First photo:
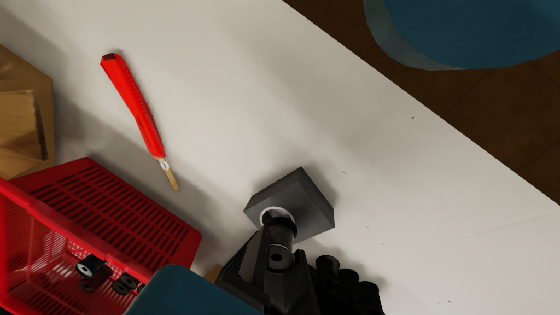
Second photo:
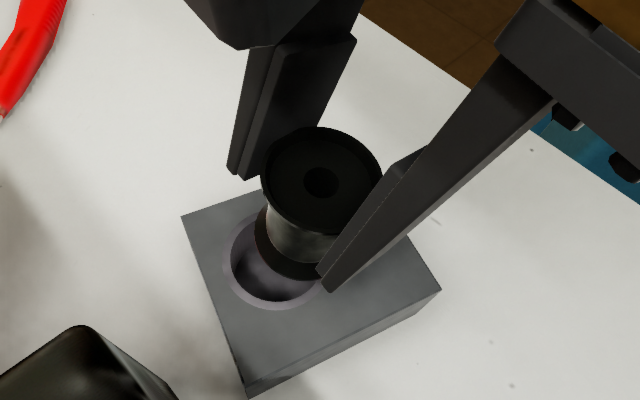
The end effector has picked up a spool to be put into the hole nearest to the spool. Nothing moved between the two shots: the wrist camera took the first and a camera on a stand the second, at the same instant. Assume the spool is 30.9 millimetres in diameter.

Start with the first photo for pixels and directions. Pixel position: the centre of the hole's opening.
(276, 221)
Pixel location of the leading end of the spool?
(281, 229)
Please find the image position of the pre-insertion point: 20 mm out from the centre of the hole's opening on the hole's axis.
(272, 235)
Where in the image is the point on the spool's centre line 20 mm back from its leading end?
(278, 246)
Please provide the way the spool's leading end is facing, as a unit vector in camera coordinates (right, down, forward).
[0.13, -0.40, 0.91]
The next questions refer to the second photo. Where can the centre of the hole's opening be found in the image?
(277, 256)
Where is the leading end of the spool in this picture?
(303, 233)
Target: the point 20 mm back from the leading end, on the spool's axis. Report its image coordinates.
(314, 203)
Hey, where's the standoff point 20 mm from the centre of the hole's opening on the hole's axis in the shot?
(279, 229)
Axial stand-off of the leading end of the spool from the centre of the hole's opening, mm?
14.1 mm
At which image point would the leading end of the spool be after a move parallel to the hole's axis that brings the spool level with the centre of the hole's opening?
(300, 252)
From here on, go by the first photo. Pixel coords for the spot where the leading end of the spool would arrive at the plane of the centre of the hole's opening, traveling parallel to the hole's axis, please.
(283, 219)
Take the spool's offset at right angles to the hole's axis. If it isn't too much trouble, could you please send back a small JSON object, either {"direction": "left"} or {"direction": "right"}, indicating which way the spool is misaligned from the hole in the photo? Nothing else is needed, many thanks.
{"direction": "right"}
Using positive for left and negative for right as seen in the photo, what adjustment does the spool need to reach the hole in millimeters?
+6.3 mm
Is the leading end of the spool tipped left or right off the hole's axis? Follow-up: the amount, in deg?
3.9° left
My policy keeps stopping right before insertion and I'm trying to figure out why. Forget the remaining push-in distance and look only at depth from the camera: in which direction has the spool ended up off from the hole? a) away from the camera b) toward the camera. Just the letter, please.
b
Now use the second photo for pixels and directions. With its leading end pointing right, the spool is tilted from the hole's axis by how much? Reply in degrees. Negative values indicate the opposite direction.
-3.7
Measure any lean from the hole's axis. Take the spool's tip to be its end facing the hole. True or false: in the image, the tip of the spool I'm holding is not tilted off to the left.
False
